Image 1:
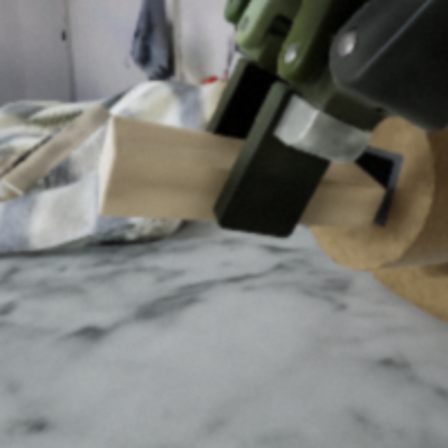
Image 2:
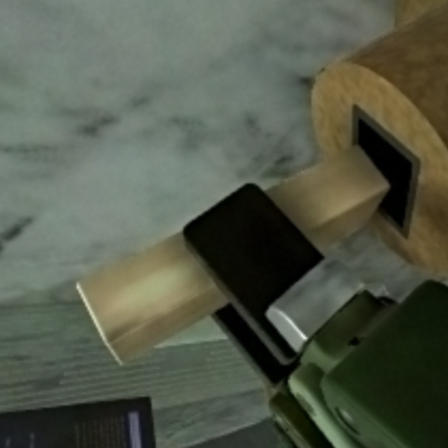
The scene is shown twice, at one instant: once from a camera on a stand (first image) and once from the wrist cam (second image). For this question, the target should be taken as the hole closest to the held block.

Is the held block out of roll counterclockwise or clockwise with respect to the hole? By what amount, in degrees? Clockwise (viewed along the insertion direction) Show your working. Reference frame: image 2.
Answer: Across its leading end, its midline runs from (347, 166) to (378, 206)
Matched to the hole, that would run from (346, 169) to (380, 203)
So it's rolled about 13° clockwise
Answer: 13° clockwise
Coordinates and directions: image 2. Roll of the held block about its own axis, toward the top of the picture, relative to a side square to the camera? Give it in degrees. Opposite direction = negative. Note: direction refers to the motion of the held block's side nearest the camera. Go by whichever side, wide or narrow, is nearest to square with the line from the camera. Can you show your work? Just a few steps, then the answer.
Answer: Across its leading end, its midline runs from (347, 166) to (378, 206)
Square to the camera, that would run from (350, 162) to (375, 209)
So it's rolled about 18° toward the top of the picture
Answer: 18
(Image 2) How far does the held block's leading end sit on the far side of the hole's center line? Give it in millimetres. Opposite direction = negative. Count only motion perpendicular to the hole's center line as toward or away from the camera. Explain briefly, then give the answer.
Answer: Image 2: leading end at (363, 186), hole at (381, 175)
Image 1: leading end at (359, 191), hole at (357, 177)
Let g be the gap along the axis, d the offset away from image 2's camera, and s the offset downward in image 2
s ≈ -0.3 mm
In image 2 it looks 6.1 mm out along the axis: 0.9 g + 0.43 d = 6.1
In image 1 it looks -1.6 mm out along the axis: 0.7 g - 0.56 d - 0.44 s = -1.6
Solving: g = 3.3 mm, d = 7.2 mm
Answer: 7.2
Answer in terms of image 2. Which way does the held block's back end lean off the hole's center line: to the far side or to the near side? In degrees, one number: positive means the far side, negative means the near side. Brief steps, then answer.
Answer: If it were straight, the held block would be seen about 67° from end-on
It's seen about 61° from end-on
Its back end leans 67 - 61 = 6° to the near side, so its leading end points to the far side
Answer: -6
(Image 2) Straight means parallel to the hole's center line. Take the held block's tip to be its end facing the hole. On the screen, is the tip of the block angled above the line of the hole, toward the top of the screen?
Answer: No
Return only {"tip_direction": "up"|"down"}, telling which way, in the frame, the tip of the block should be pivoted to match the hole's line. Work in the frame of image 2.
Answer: {"tip_direction": "up"}
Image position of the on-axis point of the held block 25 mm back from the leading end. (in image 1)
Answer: (298, 184)
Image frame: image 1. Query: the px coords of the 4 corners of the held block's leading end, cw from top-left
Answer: (350, 157), (387, 189), (370, 229), (336, 193)
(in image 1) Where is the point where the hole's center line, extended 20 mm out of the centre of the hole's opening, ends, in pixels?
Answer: (315, 171)
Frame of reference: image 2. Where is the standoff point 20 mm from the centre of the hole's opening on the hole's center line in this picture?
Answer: (323, 213)
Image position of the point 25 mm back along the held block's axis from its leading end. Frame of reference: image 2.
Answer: (290, 225)
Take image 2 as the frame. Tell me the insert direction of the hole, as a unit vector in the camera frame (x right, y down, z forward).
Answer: [0.81, -0.51, 0.30]
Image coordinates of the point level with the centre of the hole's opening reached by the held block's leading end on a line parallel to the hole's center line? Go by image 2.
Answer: (372, 180)
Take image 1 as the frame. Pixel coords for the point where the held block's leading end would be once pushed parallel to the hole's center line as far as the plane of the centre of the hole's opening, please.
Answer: (366, 192)
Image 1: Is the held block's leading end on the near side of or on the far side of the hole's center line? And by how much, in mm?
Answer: 5.3 mm to the near side
